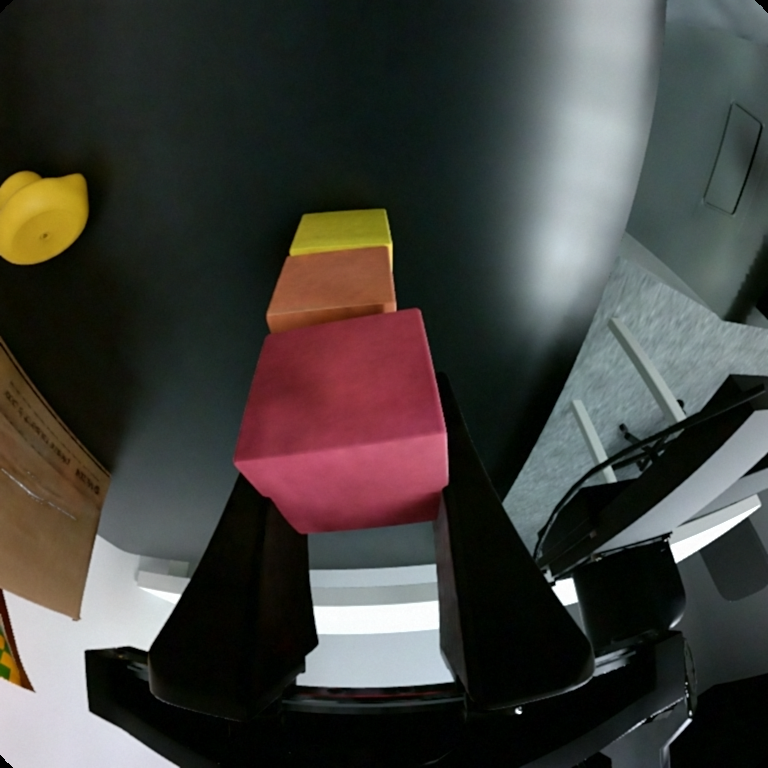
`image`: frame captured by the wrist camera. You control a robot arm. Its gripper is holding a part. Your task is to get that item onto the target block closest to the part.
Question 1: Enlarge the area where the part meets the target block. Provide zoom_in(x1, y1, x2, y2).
zoom_in(150, 190, 520, 560)
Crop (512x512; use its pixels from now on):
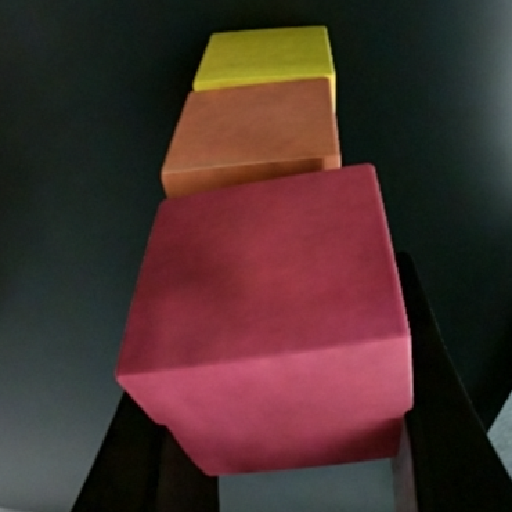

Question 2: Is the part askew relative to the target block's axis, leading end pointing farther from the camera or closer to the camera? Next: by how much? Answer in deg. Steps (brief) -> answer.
Leading end at (284, 252)
30 mm back along its center line: (284, 397)
If it were straight, that would be at (285, 397)
The difference has a component of 0.4 px closer to the camera
At about 3.26 px/mm, that's 0.4 / 3.26 = 0.1 mm
Its tail end leans asin(0.1 / 30) = 0° that way
So: 0°

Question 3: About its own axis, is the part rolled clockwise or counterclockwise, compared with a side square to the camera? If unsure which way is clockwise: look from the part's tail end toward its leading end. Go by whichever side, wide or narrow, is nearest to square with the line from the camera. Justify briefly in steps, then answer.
Across its leading end, its midline runs from (192, 267) to (382, 238)
Square to the camera, that would run from (187, 252) to (381, 254)
So it's rolled about 13° counterclockwise
So: counterclockwise

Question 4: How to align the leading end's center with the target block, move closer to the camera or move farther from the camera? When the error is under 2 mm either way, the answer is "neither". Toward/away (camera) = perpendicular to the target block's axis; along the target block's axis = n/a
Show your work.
Leading end at (284, 252), target block at (260, 233)
Gap along the axis ≈ 11.1 mm
Pushed straight on, it lands at (284, 213)
Its miss has a component of 20.2 px closer to the camera
Scale that way ≈ 3.67 px/mm
Offset = 20.2 / 3.67 = 5.5 mm
So: farther

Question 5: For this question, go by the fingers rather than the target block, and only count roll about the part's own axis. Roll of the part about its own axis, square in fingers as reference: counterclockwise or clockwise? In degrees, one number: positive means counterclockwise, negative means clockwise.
+6

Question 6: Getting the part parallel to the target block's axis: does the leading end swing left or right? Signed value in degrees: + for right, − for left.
0

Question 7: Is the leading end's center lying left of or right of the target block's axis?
right

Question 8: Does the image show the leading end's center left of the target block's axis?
no

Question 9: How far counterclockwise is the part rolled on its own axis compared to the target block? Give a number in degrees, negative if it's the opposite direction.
+6
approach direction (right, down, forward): [-0.05, -0.73, 0.68]
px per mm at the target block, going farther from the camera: 3.5
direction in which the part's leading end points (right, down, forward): [-0.05, -0.72, 0.69]
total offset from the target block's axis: 7.3 mm
